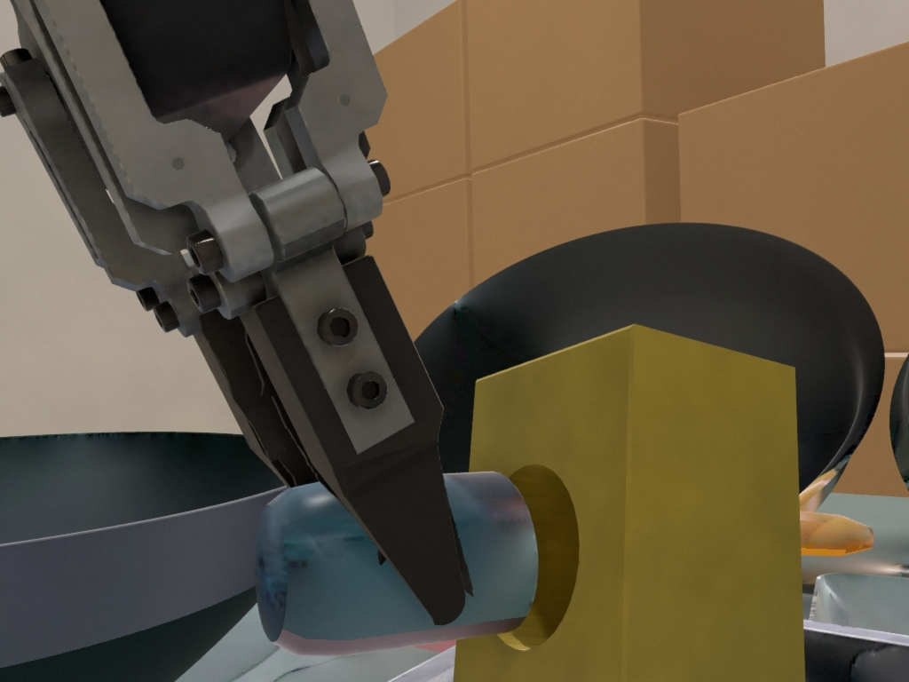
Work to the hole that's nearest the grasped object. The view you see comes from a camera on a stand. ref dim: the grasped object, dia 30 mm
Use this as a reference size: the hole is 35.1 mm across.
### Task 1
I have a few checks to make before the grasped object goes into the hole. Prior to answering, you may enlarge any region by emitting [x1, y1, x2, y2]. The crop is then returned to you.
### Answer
[190, 242, 630, 682]
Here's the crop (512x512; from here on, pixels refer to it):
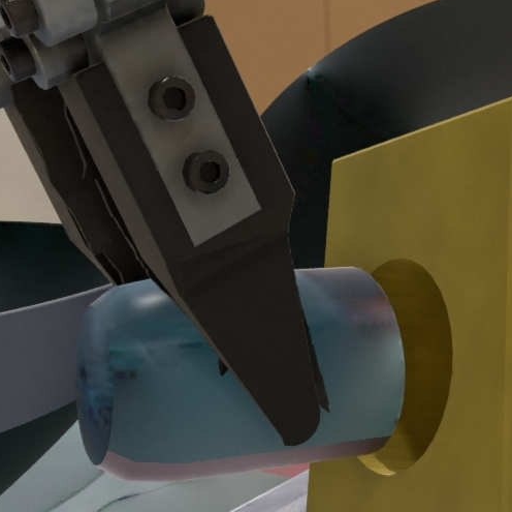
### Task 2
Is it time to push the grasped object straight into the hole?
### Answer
Not yet. Tilt the grasped object's back end 10° up in the image and 3° closer to the camera, pivoting on its leading end. Then guide it straight in.
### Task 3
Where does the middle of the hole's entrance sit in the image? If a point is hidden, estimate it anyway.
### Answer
(389, 363)
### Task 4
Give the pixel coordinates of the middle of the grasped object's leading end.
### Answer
(359, 358)
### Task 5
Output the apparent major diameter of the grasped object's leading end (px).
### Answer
187
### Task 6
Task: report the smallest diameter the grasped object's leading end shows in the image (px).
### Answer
86
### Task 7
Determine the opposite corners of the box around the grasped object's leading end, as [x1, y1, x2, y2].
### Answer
[319, 266, 407, 453]
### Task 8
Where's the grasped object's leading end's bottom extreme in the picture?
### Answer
(365, 453)
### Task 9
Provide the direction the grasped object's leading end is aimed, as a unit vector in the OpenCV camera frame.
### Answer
[0.90, 0.02, 0.43]
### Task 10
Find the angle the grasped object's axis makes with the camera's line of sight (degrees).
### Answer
62
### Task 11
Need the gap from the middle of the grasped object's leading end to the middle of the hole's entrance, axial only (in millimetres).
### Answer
6
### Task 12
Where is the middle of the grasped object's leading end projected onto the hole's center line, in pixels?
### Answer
(359, 360)
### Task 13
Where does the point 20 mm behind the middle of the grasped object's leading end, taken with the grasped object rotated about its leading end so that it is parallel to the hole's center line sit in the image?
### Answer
(250, 345)
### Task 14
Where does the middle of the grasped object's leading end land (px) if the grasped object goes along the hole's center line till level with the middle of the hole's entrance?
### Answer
(389, 362)
